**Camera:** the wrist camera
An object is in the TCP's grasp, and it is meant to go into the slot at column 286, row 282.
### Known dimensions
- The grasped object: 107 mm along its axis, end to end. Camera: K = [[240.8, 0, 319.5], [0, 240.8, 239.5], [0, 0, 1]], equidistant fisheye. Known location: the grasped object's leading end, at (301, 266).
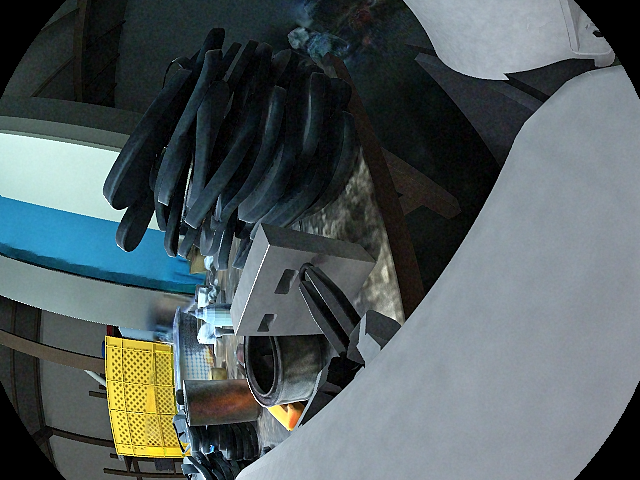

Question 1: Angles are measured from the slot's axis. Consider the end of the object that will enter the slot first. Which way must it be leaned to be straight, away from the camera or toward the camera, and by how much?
Away from the camera, 1.9°
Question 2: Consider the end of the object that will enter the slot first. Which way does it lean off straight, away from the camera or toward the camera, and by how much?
Toward the camera, 1.9°
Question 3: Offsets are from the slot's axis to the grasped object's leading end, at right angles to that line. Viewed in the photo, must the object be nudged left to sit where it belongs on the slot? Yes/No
Yes
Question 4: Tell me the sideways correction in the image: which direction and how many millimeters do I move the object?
Left, 13 mm
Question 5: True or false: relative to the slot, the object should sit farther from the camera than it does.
True
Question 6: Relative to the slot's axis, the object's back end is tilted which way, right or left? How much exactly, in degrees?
3.3° right
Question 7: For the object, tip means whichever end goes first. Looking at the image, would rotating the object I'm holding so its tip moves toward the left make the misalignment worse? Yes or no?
Yes
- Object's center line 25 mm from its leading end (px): (320, 294)
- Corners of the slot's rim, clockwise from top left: (285, 268), (299, 270), (287, 294), (273, 293)
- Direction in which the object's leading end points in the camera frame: [-0.46, -0.53, 0.72]
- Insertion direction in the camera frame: [-0.40, -0.53, 0.75]
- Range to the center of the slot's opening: 15.7 cm
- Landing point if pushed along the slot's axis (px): (300, 265)
